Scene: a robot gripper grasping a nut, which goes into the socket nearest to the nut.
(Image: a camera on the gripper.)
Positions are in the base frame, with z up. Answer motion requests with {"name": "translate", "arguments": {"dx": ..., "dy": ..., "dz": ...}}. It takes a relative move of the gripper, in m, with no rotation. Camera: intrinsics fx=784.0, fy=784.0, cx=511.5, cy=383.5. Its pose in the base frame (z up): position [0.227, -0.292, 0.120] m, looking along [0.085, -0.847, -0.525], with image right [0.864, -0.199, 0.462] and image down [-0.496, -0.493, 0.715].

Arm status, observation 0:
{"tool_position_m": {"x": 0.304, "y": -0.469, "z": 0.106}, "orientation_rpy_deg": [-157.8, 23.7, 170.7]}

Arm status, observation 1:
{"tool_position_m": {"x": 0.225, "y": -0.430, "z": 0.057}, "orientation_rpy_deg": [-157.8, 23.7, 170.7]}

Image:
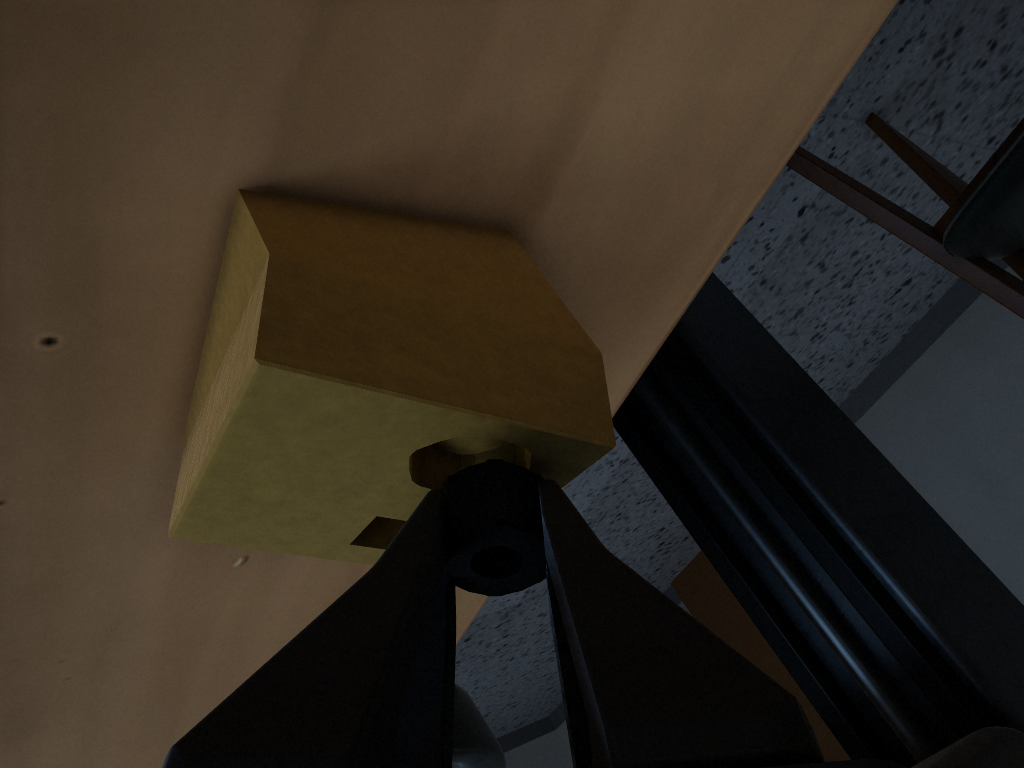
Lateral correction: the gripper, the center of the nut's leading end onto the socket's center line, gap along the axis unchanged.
{"name": "translate", "arguments": {"dx": -0.003, "dy": 0.004, "dz": -0.002}}

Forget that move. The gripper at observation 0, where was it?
{"x": 0.304, "y": -0.469, "z": 0.106}
